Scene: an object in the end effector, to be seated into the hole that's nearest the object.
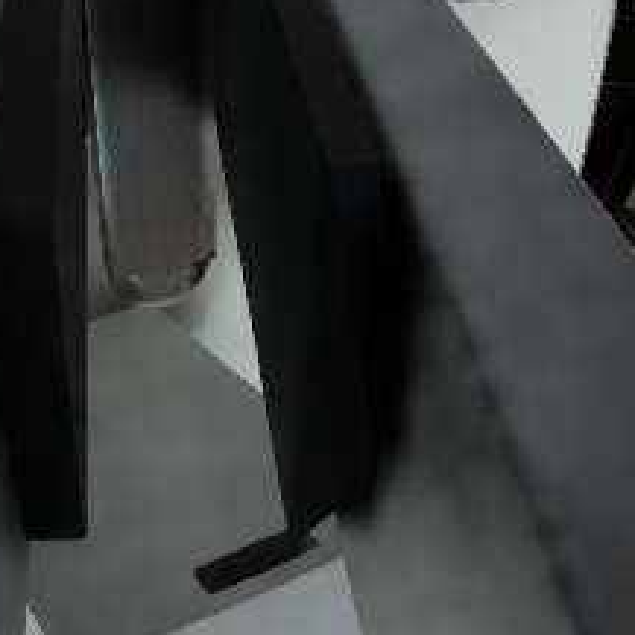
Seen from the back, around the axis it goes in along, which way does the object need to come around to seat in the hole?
Counterclockwise

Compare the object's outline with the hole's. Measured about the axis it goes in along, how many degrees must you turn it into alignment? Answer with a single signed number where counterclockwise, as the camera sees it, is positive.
+8 degrees

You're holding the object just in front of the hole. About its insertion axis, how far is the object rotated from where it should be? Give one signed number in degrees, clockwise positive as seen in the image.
+8°

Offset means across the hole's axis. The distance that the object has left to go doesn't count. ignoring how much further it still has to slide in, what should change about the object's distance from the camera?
make it closer

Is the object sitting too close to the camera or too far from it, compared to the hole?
Too far

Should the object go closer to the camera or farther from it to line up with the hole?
Closer

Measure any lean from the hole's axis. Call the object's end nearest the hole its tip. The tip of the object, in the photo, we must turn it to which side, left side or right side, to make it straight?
right

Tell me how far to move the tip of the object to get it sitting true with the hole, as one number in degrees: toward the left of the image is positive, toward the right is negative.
-4°

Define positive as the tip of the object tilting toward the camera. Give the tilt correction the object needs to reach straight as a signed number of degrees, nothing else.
9

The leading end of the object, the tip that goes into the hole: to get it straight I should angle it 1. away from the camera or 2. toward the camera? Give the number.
2

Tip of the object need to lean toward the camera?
Yes

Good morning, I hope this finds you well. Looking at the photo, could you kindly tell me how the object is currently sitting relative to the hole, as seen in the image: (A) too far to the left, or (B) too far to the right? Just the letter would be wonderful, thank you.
A

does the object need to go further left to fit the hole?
no

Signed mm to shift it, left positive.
-4.9 mm
